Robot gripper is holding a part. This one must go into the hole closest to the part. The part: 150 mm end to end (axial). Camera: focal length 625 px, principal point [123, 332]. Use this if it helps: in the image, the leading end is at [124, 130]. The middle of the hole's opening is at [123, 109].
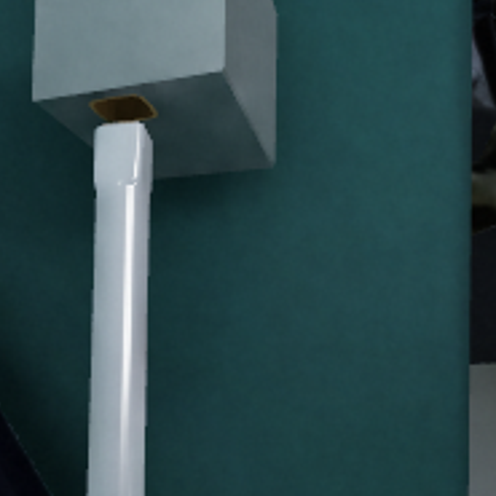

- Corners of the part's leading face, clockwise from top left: [93, 122], [142, 116], [153, 138], [107, 143]
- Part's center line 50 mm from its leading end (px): [118, 392]
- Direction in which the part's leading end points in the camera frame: [0.02, -0.99, 0.13]
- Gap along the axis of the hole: 7.6 mm
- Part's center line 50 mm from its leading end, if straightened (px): [115, 392]
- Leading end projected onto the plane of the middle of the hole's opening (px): [125, 92]
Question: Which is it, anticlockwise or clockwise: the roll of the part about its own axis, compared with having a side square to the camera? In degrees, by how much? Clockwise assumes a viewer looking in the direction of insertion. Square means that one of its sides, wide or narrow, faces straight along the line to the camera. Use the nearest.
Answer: Anticlockwise, 16 deg
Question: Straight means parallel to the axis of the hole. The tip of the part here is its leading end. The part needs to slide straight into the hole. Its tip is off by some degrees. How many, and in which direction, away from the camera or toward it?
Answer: 4 degrees, away from the camera.
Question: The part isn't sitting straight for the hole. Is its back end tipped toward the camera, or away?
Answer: Toward
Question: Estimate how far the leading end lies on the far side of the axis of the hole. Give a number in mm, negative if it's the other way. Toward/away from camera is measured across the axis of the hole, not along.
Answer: -8.2
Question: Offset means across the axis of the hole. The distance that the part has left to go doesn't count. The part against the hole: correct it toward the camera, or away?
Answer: away
